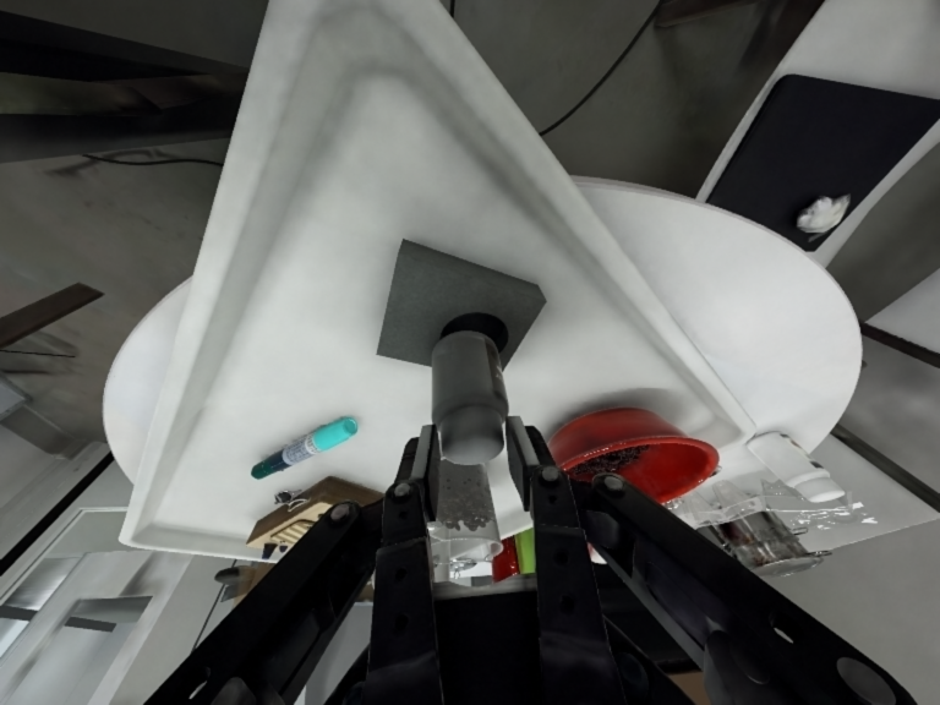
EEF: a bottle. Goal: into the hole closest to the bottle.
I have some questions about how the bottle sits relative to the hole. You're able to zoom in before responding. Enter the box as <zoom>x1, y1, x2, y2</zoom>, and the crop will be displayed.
<zoom>360, 280, 600, 520</zoom>
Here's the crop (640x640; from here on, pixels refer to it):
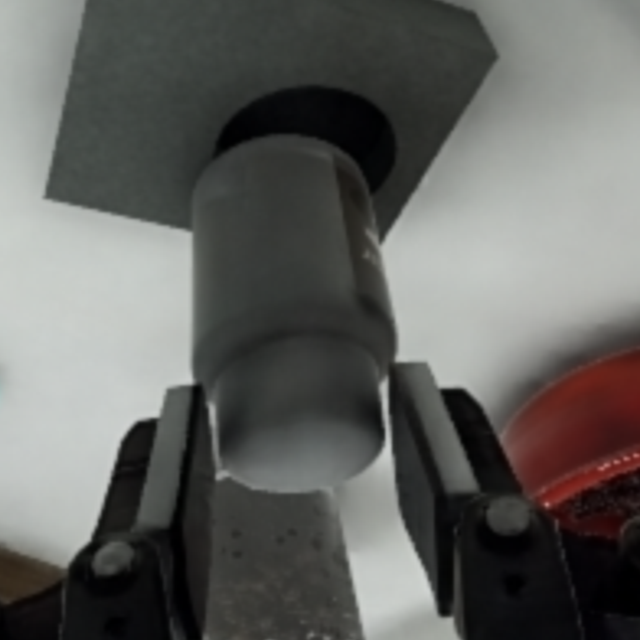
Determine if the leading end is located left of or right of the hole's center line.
left
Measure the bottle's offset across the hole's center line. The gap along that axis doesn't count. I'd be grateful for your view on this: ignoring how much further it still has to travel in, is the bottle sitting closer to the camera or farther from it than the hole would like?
farther
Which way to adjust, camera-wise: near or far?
Near.
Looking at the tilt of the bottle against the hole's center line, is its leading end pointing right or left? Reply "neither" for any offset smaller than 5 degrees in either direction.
neither
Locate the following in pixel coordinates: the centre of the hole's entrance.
[305, 159]
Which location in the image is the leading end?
[279, 196]
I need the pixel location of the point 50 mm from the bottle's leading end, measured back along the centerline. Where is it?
[294, 358]
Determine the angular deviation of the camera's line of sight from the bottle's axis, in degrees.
41 degrees
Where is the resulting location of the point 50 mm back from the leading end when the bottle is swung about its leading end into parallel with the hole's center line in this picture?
[291, 358]
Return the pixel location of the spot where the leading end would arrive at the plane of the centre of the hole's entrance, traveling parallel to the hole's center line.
[279, 194]
